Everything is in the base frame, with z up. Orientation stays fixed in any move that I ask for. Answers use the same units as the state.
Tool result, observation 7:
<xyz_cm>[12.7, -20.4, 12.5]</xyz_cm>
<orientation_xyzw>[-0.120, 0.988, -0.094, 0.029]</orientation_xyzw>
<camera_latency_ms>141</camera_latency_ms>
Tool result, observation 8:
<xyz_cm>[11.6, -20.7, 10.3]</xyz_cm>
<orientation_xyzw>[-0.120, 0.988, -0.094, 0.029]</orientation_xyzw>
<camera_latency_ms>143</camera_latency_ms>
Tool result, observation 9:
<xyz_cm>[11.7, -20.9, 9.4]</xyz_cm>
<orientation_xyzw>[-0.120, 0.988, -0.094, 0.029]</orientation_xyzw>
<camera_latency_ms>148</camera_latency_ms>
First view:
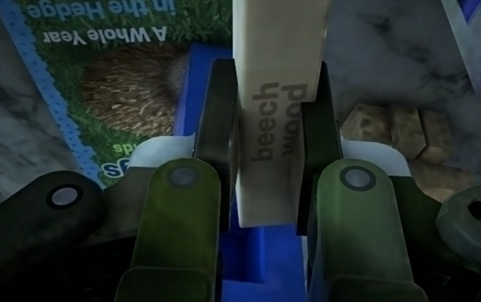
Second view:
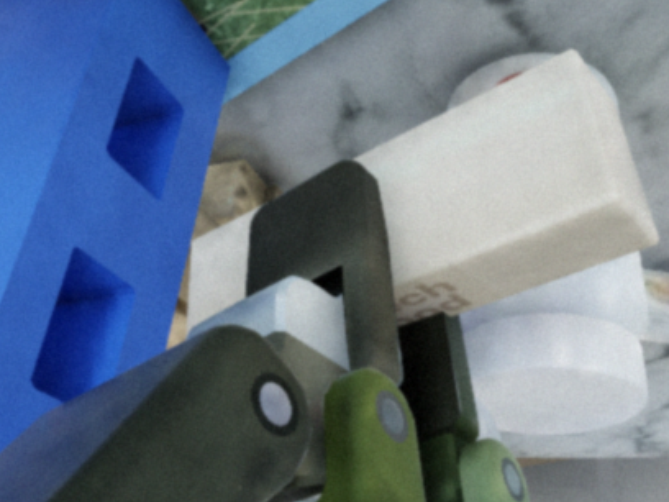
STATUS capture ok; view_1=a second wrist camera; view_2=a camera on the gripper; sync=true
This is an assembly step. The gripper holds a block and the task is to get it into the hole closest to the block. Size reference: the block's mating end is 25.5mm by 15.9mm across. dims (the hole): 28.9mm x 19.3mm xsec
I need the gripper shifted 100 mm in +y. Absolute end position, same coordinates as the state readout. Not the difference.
[11.7, -10.9, 9.4]
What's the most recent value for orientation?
[-0.120, 0.988, -0.094, 0.029]
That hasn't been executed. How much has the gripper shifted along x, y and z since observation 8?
[0.1, -0.2, -0.9]
